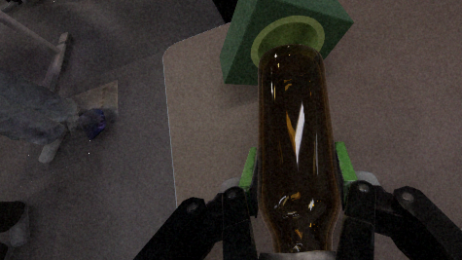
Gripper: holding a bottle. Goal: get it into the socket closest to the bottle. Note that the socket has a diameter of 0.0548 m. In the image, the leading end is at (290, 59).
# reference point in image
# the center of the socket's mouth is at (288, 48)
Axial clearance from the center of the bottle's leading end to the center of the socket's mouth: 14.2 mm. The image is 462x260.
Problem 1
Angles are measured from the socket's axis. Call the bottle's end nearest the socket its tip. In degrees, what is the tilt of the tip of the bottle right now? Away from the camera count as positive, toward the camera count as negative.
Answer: -7.4°
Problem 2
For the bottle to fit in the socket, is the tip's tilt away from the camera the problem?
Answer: No
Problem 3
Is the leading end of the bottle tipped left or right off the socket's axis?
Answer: right
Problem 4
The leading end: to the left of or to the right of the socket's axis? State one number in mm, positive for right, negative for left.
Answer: -2.2
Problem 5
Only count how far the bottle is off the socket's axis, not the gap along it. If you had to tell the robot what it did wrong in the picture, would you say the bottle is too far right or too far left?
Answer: I'd say it's too far left.
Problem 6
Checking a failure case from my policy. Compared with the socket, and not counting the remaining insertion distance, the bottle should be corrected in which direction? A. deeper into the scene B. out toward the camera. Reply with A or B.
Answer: A
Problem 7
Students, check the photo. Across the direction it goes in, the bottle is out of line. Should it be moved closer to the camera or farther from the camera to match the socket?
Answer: Farther
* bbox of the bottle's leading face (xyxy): [261, 42, 319, 72]
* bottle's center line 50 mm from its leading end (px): (294, 119)
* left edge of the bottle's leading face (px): (262, 63)
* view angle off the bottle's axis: 60.2°
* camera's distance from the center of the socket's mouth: 18.5 cm
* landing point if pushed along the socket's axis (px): (285, 47)
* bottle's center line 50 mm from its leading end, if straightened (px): (312, 111)
